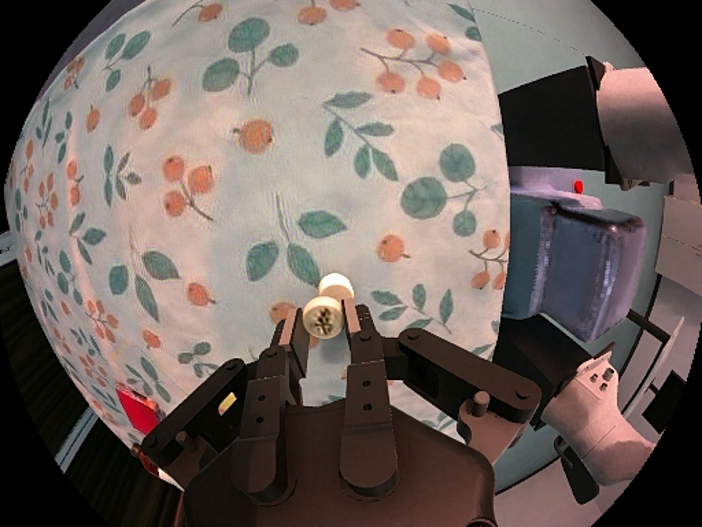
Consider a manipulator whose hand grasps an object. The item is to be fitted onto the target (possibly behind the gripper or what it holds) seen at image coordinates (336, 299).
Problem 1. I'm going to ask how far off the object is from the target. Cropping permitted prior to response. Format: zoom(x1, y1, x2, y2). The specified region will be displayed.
zoom(250, 230, 390, 370)
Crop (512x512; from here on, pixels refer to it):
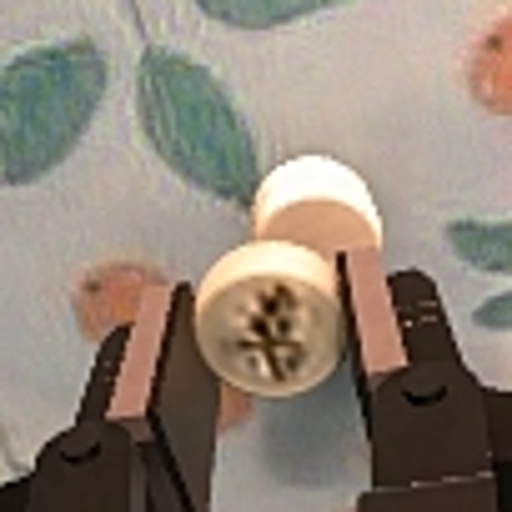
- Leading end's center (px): (273, 305)
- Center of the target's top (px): (317, 251)
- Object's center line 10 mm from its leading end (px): (272, 337)
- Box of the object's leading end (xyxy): [200, 238, 348, 367]
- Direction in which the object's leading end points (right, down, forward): [-0.08, -0.29, 0.95]
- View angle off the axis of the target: 27°
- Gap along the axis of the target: 23.2 mm
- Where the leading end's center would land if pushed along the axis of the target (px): (275, 241)
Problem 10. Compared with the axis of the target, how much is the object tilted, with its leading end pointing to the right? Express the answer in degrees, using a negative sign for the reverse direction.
0
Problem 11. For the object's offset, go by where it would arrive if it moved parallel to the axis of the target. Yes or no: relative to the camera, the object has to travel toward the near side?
No
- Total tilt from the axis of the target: 2°
